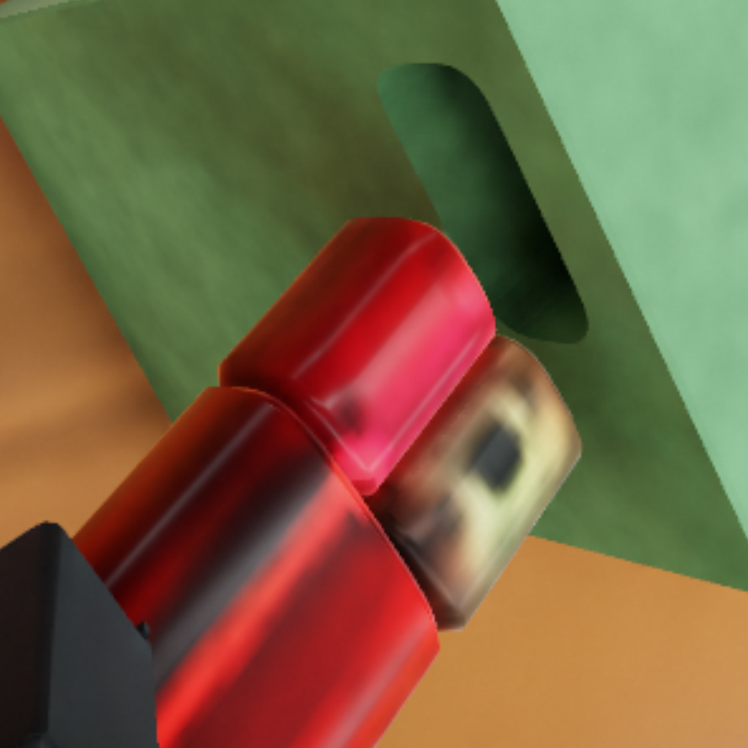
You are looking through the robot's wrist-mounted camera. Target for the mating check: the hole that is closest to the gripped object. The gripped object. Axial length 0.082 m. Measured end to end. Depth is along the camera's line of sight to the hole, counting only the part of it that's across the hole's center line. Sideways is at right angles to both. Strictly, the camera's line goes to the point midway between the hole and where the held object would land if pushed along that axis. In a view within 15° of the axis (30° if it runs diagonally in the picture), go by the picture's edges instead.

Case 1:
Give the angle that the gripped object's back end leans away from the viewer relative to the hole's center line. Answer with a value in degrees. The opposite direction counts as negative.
-1
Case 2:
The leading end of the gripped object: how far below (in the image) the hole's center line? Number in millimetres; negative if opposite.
5.7
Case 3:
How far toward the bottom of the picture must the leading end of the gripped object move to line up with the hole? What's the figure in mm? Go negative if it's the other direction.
-5.7
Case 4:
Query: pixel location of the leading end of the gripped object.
[477, 326]
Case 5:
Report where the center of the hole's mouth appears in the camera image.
[482, 205]
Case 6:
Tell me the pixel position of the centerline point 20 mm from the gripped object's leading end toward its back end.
[293, 563]
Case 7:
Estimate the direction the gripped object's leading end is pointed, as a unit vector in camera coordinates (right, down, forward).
[0.57, -0.57, 0.59]
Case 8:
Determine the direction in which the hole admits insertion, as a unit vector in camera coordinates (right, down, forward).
[0.69, -0.47, 0.55]
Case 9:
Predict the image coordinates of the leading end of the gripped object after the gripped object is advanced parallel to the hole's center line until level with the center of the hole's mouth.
[529, 279]
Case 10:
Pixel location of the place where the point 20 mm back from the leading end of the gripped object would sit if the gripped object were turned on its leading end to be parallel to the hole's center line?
[253, 525]
